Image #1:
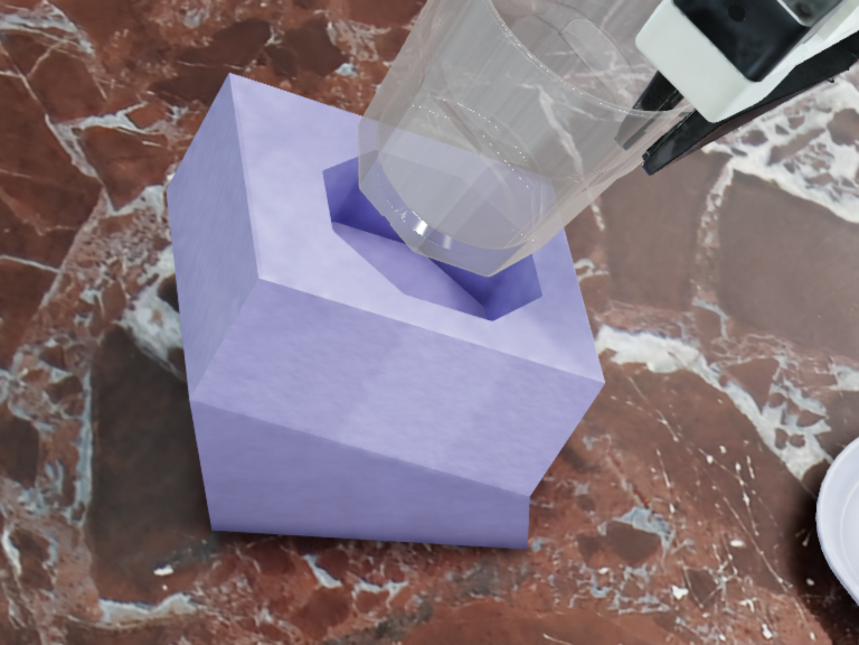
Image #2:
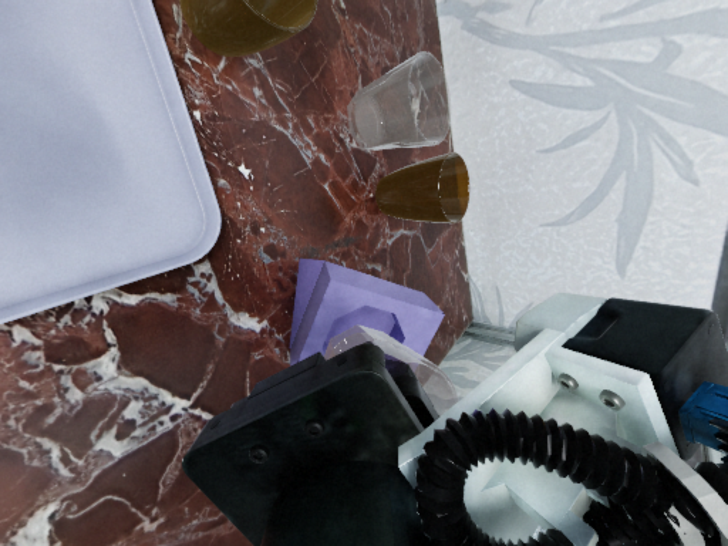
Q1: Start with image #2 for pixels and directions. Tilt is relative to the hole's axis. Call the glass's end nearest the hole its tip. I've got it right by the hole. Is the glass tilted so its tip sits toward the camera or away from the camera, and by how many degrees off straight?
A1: Tip away from the camera, 10°
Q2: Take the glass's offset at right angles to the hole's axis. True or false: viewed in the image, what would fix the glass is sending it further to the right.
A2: True
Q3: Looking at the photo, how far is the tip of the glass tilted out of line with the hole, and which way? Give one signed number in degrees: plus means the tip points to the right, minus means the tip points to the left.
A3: -7°
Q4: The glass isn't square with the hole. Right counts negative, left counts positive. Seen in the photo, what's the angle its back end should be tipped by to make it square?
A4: 7°
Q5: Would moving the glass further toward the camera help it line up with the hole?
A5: Yes
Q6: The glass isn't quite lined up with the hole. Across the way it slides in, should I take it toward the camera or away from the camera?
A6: toward
